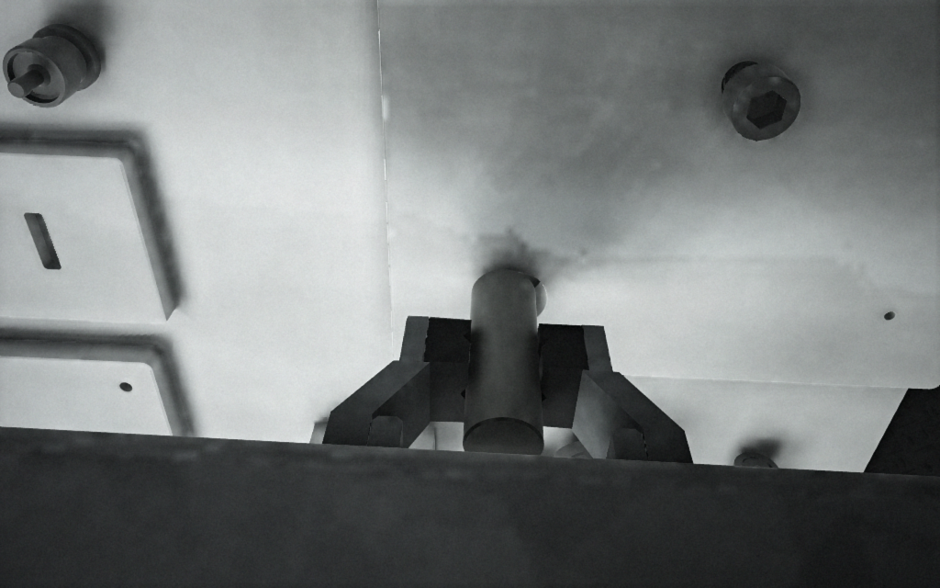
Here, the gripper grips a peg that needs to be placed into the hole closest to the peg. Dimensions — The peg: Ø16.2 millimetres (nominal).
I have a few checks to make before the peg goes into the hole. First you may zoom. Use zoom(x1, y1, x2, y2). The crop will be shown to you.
zoom(370, 150, 700, 480)
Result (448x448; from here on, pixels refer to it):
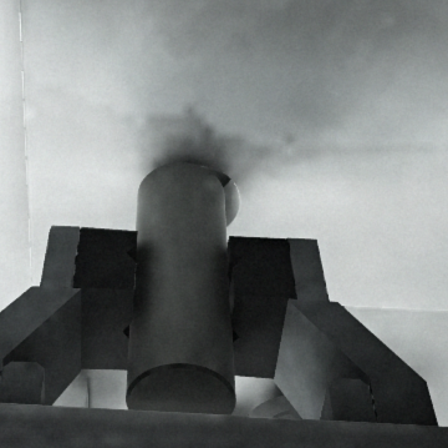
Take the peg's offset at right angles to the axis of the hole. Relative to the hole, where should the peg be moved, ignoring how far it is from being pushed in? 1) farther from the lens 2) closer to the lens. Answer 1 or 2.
1
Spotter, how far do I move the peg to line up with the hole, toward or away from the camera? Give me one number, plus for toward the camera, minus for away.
-3.3 mm
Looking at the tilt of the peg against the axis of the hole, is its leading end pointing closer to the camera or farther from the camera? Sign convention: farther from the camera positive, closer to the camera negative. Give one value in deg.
-2
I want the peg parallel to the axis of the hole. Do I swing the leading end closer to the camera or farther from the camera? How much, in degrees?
Farther, 2°
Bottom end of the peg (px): (180, 195)
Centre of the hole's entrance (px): (195, 202)
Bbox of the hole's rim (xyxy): [151, 166, 239, 237]
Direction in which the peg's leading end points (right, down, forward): [0.04, -0.62, 0.78]
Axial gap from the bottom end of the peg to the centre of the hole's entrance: 2.3 mm
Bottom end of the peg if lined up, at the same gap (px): (195, 209)
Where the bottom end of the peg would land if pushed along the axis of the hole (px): (180, 188)
